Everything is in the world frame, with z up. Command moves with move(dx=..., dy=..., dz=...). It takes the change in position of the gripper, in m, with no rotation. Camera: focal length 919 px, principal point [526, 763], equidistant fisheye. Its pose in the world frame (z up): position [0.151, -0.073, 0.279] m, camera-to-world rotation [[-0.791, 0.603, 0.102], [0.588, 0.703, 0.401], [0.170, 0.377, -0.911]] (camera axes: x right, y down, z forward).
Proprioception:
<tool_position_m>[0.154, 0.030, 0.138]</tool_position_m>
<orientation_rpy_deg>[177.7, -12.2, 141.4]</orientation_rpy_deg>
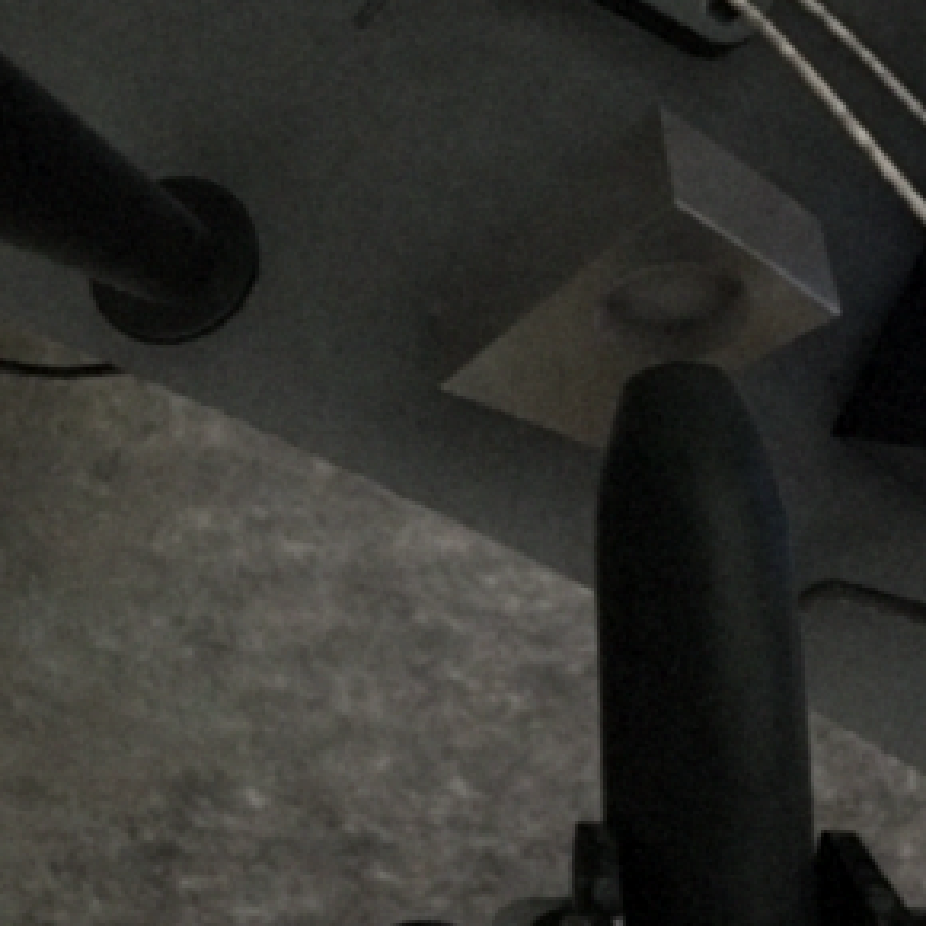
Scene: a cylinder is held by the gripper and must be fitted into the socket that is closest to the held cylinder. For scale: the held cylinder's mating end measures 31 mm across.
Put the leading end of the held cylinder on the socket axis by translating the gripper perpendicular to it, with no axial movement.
move(dx=-0.001, dy=-0.004, dz=0.006)
